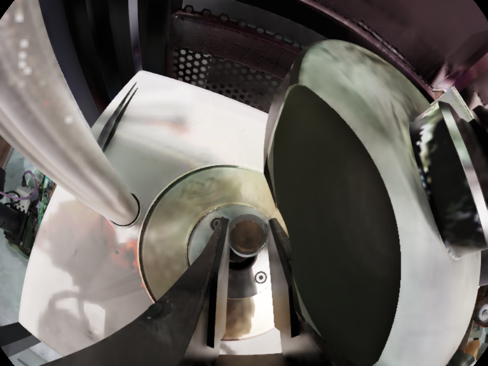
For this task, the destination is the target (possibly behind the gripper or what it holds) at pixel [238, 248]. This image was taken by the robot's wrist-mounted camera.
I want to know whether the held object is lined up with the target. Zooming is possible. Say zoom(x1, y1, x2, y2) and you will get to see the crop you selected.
zoom(200, 190, 300, 290)
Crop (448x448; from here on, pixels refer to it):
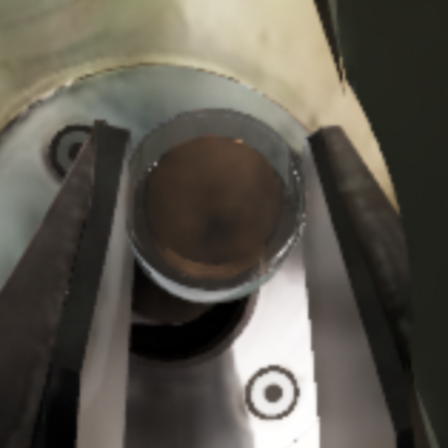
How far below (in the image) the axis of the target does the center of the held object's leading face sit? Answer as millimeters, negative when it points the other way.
-4.7
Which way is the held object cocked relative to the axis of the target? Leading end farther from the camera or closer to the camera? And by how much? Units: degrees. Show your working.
Leading end at (210, 220)
10 mm back along its center line: (212, 206)
If it were straight, that would be at (232, 212)
The difference has a component of 16.0 px closer to the camera
At about 7.02 px/mm, that's 16.0 / 7.02 = 2.3 mm
Its tail end leans asin(2.3 / 10) = 13° that way, so its leading end points farther from the camera
Final answer: farther, 13 deg
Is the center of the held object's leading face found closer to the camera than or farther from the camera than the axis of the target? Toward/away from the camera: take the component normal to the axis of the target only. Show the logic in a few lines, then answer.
Leading end at (210, 220), target at (171, 263)
Gap along the axis ≈ 5.4 mm
Pushed straight on, it lands at (200, 223)
Its miss has a component of 39.0 px farther from the camera
Scale that way ≈ 6.42 px/mm
Offset = 39.0 / 6.42 = 6.1 mm
Final answer: farther
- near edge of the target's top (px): (112, 280)
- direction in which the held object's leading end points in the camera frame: [-0.01, 0.45, 0.89]
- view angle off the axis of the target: 15 deg
